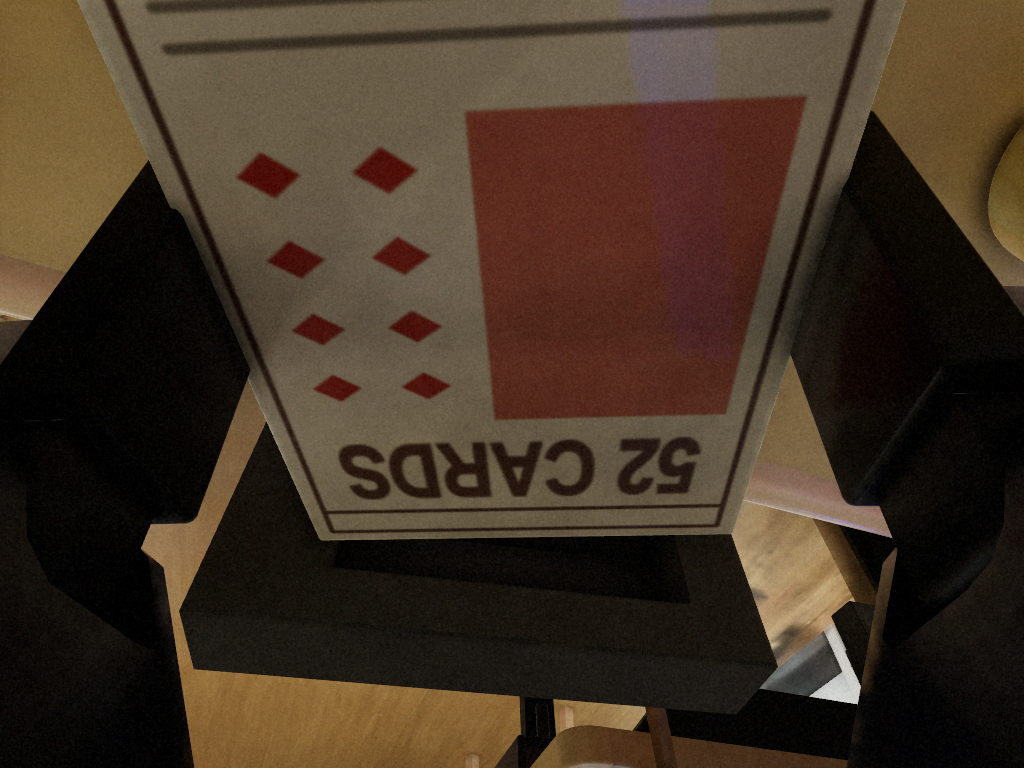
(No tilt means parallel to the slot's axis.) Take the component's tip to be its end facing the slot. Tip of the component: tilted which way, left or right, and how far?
12° to the right

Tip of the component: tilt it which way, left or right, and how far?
12° to the left

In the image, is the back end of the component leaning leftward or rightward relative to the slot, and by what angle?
Leftward, 12°

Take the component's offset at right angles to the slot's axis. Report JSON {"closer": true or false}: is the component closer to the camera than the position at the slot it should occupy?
{"closer": true}

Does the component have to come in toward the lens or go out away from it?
out

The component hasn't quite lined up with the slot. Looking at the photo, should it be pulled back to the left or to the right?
It should be pulled back to the right.

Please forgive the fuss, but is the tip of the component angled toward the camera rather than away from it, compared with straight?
No

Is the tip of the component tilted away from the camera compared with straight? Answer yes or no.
yes
